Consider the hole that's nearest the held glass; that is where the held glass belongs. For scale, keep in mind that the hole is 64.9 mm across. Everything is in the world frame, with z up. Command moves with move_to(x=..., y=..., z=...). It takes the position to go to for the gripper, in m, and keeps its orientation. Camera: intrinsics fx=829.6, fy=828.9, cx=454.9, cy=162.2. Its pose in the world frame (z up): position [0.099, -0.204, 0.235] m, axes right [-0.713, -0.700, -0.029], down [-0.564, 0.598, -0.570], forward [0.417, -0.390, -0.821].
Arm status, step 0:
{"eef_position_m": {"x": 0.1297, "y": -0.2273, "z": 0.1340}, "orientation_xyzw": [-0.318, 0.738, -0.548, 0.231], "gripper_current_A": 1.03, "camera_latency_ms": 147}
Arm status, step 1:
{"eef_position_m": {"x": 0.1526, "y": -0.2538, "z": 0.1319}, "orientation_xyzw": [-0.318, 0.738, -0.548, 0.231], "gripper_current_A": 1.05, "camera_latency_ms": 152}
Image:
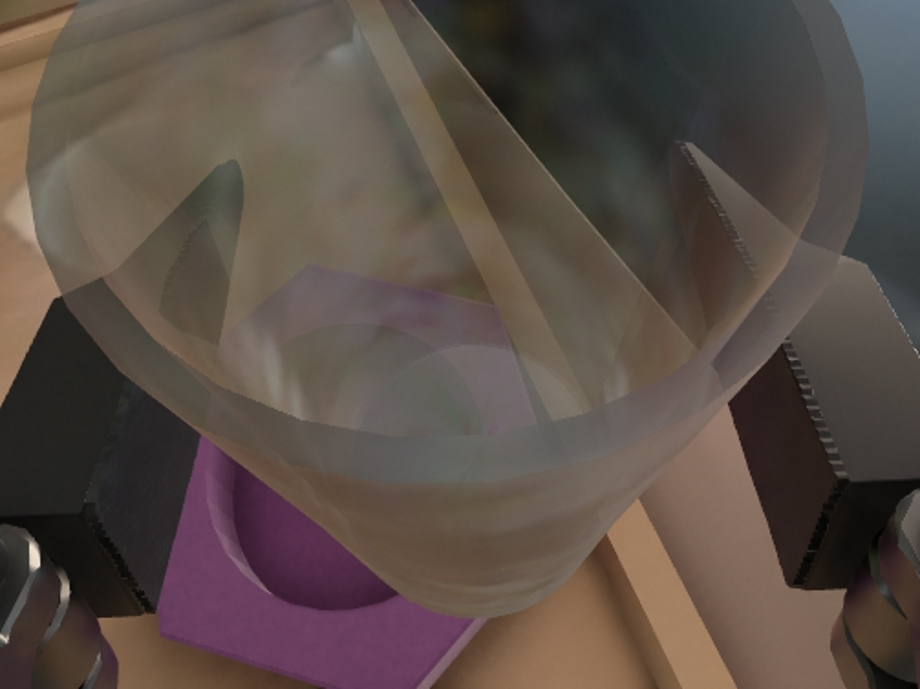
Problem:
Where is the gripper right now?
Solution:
{"x": 0.1526, "y": -0.2538, "z": 0.1319}
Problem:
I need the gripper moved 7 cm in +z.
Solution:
move_to(x=0.1526, y=-0.2538, z=0.2019)
